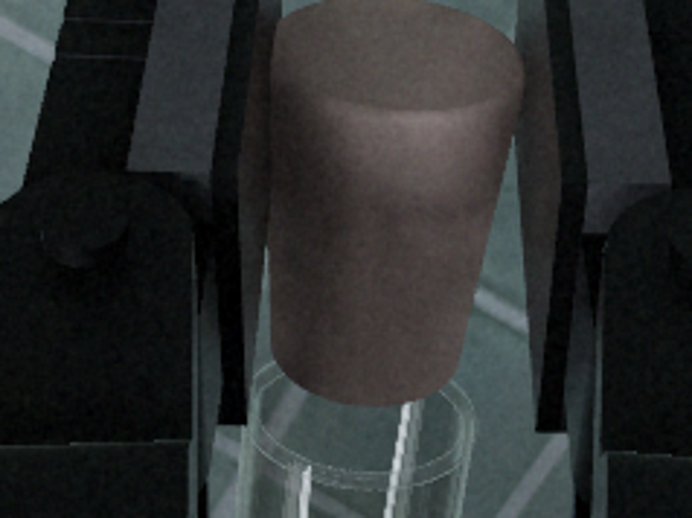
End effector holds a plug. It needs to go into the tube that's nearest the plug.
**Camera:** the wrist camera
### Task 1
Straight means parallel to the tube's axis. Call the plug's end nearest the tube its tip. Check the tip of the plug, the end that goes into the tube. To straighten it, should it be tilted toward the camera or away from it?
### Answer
Toward the camera

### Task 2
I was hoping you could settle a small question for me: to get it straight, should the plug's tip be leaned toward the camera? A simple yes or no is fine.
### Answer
Yes

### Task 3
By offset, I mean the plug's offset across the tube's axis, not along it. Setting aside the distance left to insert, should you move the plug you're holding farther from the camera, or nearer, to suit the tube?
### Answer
Nearer
